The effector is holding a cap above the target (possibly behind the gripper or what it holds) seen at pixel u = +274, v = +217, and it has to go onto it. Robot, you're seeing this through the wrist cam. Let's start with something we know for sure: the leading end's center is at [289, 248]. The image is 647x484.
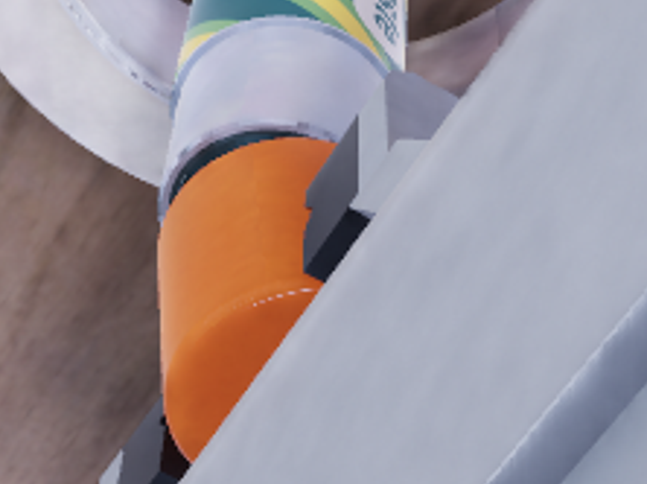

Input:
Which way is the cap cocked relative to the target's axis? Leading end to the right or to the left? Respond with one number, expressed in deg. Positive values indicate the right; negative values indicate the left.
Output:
-8

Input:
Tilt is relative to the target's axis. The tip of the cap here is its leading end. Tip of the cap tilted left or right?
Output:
Left

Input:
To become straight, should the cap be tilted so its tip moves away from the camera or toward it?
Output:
It should be tilted so its tip moves toward the camera.

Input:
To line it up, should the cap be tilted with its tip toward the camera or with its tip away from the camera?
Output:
Tilt it 4° with its tip toward the camera.

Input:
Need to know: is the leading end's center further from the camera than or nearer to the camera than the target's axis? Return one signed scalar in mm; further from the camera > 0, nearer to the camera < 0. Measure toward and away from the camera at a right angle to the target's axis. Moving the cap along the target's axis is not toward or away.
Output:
-0.7

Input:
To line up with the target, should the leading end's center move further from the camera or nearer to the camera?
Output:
Further

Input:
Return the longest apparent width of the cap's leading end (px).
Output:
261

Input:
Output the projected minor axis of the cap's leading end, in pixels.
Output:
212

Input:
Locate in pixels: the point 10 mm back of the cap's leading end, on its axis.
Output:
[297, 307]

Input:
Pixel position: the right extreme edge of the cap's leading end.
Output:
[417, 252]

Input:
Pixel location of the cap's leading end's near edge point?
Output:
[301, 137]

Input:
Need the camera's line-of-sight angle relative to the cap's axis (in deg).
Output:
35

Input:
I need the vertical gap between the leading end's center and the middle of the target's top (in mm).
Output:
5.8

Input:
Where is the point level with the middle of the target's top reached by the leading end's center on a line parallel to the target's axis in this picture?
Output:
[293, 213]
